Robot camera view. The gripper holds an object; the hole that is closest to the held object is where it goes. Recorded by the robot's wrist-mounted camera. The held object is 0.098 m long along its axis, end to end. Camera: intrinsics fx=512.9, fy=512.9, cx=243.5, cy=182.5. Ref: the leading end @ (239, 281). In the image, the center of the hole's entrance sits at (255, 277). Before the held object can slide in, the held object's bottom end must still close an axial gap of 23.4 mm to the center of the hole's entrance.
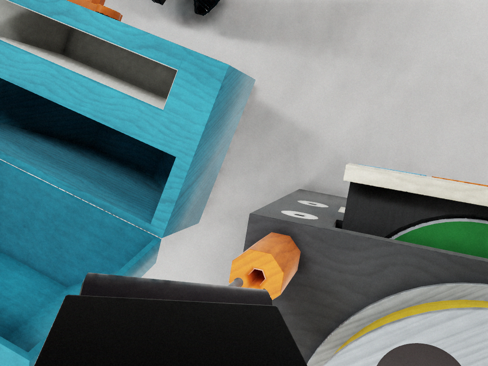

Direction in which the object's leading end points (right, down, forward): [0.31, -0.08, 0.95]
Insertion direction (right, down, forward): [0.25, -0.06, 0.96]
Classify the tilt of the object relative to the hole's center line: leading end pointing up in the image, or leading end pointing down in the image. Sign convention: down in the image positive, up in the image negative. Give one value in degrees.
-1
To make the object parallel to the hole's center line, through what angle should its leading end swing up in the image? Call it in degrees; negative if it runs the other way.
-1
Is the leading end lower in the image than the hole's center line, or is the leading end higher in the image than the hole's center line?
Higher
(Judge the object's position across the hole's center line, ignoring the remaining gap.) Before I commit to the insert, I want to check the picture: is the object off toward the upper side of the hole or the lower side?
It's off toward the upper side in the picture.
